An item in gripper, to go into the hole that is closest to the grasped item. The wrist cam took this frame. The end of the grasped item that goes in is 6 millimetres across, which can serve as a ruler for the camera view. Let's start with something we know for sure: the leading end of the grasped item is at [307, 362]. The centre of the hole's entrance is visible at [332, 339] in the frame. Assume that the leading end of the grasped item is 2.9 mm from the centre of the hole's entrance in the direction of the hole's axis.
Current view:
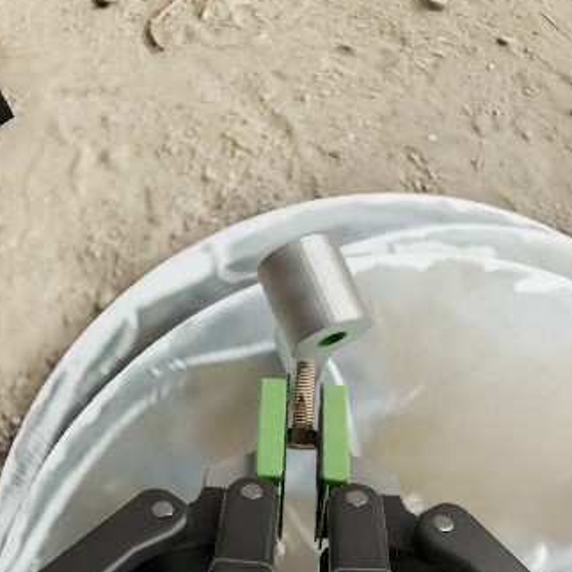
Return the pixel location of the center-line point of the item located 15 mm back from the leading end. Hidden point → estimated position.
[303, 412]
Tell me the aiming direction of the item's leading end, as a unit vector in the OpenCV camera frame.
[0.08, -0.97, 0.24]
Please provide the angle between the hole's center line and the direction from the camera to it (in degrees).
74
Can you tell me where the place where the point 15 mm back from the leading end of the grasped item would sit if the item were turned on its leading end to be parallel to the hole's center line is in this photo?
[326, 409]
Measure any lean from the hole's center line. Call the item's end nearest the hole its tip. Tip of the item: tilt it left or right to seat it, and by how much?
Left by 25°
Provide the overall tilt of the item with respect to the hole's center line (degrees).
26
